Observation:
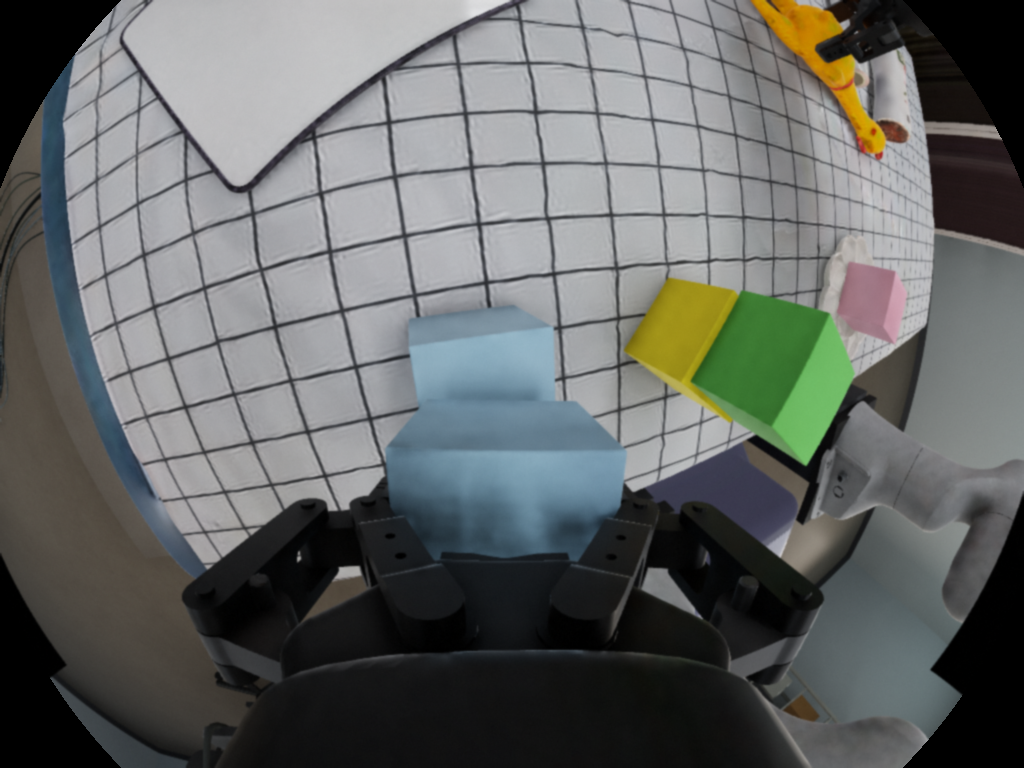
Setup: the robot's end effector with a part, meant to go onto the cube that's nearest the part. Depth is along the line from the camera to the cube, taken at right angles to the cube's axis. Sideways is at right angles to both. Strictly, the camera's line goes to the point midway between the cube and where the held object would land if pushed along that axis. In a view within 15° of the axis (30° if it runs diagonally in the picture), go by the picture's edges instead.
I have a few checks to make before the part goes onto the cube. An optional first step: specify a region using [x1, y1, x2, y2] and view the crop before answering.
[250, 240, 660, 650]
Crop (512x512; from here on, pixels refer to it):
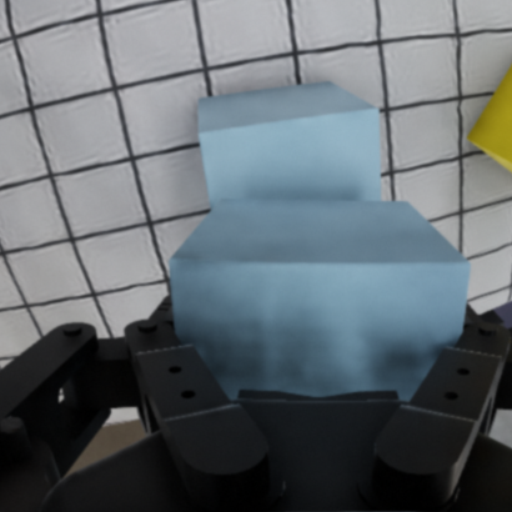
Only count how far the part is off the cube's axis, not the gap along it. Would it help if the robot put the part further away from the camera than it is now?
No
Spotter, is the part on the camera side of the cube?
No
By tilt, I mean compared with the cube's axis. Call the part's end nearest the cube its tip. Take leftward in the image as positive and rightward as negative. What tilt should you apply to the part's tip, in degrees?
7°
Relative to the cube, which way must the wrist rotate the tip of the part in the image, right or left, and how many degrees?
Left, 7 degrees
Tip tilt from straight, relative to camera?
15° away from the camera.
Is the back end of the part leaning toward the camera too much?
Yes
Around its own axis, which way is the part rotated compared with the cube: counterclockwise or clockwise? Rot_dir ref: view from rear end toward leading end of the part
Clockwise
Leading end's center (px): (313, 289)
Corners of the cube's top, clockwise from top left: (196, 133), (379, 107), (384, 262), (226, 293)
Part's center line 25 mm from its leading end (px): (314, 317)
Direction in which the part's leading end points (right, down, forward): [-0.04, -0.16, 0.99]
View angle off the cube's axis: 26 degrees
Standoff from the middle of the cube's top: 2.33 cm
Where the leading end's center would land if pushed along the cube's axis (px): (300, 259)
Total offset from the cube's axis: 2.53 cm
